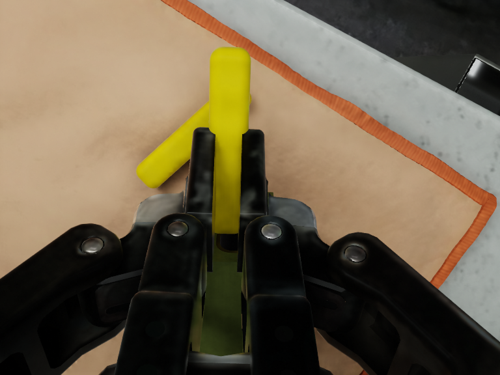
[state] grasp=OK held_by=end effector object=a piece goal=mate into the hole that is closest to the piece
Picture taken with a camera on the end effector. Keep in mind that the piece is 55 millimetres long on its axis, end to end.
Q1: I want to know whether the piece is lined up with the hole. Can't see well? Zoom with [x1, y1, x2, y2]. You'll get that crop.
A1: [140, 60, 340, 260]
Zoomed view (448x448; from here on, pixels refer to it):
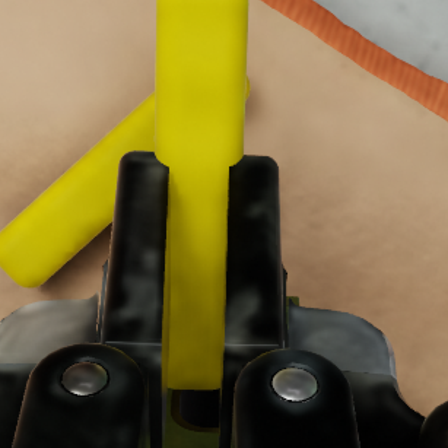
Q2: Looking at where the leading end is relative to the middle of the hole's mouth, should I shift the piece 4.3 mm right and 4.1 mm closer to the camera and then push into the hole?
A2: Not yet. Swing the piece's rear end 10° closer to the camera, pivoting on its leading end. Then make that move, and slide it straight in.
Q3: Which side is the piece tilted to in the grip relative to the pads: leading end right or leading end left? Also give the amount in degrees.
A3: 0°
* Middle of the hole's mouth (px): [224, 404]
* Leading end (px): [193, 384]
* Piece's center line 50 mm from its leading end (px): [202, 13]
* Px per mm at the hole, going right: 7.4
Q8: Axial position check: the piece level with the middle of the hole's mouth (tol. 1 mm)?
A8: Yes
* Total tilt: 10°
